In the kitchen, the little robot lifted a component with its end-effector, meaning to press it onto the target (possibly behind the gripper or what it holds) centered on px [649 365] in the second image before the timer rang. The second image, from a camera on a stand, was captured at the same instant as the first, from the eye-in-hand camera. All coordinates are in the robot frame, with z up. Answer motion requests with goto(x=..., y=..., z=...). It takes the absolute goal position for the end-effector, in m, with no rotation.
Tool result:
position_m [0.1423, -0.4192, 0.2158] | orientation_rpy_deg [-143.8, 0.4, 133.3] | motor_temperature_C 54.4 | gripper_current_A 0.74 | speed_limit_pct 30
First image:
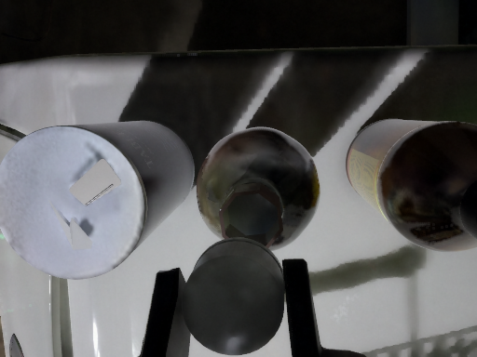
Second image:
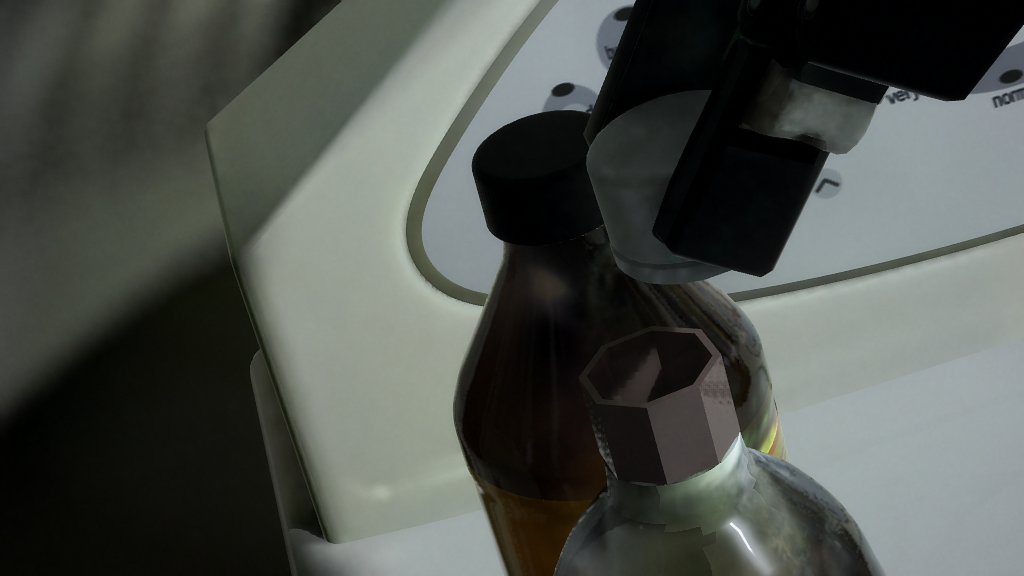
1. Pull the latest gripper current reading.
0.74 A
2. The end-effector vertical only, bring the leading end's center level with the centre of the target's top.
goto(x=0.1423, y=-0.4192, z=0.1912)
